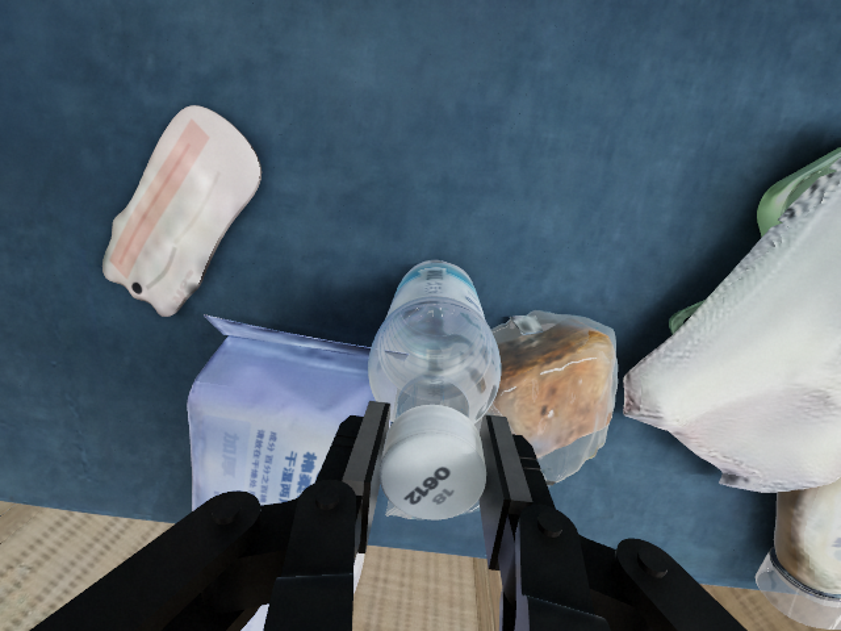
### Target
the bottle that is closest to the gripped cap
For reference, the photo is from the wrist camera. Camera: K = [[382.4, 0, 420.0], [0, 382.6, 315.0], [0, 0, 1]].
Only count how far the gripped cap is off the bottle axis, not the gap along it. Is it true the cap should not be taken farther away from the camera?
Yes

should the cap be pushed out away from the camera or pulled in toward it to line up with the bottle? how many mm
pulled in toward the camera, 2.3 mm
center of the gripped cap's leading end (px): (432, 444)
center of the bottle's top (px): (432, 432)
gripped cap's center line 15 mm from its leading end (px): (432, 478)
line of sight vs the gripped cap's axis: 37 degrees
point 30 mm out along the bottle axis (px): (429, 506)
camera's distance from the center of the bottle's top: 13.0 cm
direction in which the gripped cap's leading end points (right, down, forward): [0.04, -0.32, 0.95]
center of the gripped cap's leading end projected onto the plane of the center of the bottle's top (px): (433, 438)
